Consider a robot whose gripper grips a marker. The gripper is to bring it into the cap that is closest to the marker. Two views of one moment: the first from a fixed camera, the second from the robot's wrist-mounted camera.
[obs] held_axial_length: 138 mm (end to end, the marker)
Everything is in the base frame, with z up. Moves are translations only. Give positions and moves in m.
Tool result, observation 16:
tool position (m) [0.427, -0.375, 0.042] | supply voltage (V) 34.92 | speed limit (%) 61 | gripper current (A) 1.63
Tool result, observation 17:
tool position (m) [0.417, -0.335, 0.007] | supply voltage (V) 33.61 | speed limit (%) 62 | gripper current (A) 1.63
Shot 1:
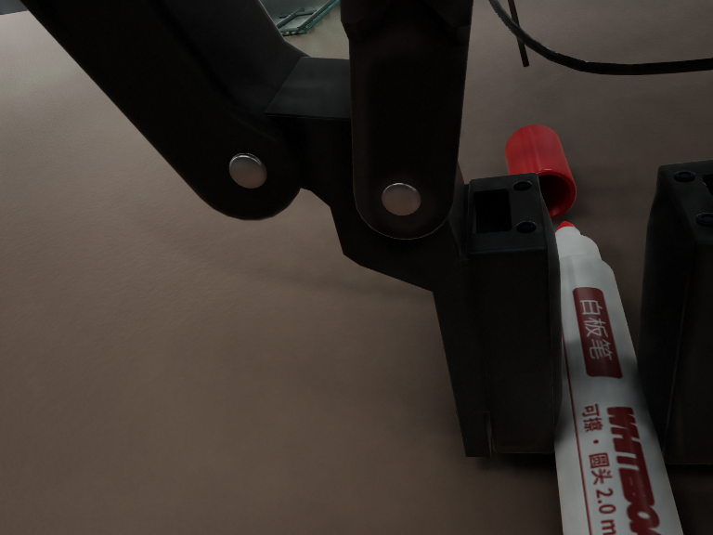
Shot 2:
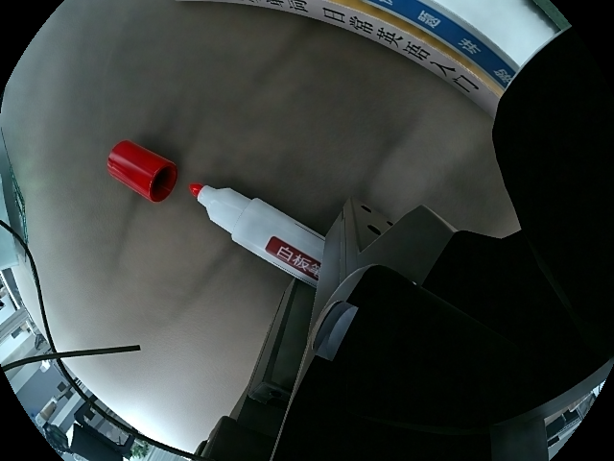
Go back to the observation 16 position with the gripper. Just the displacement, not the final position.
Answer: [0.010, -0.040, 0.035]
